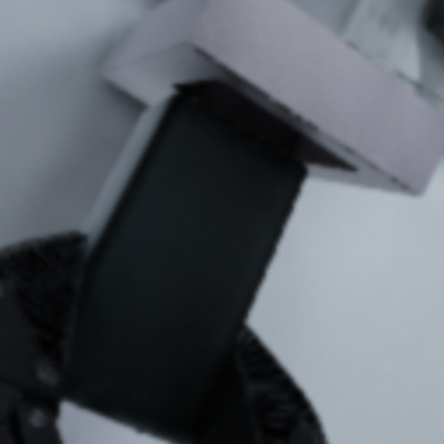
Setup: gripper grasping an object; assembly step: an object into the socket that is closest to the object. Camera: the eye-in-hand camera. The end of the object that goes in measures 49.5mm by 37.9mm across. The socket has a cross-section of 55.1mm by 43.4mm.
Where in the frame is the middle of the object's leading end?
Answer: (223, 133)
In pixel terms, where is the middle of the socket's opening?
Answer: (260, 126)
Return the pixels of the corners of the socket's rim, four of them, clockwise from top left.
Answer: (169, 85), (216, 76), (363, 172), (292, 162)
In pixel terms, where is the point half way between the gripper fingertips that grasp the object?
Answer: (138, 296)
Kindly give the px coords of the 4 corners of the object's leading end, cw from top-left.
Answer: (146, 108), (176, 85), (311, 163), (261, 172)
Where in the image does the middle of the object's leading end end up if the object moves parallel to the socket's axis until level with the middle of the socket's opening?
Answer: (234, 115)
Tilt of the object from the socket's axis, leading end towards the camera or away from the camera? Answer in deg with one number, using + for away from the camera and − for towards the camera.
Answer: 6.4
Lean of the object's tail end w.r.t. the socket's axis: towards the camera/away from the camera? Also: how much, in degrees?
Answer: Towards, 6.4 degrees
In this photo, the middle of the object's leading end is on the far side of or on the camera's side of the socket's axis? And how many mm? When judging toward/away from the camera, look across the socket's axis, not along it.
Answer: Can't tell exactly from this view: probably between 1 mm to the camera's side and 21 mm to the far side. A closer look or another angle would help.
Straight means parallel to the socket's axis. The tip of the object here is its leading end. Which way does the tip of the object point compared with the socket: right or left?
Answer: Left
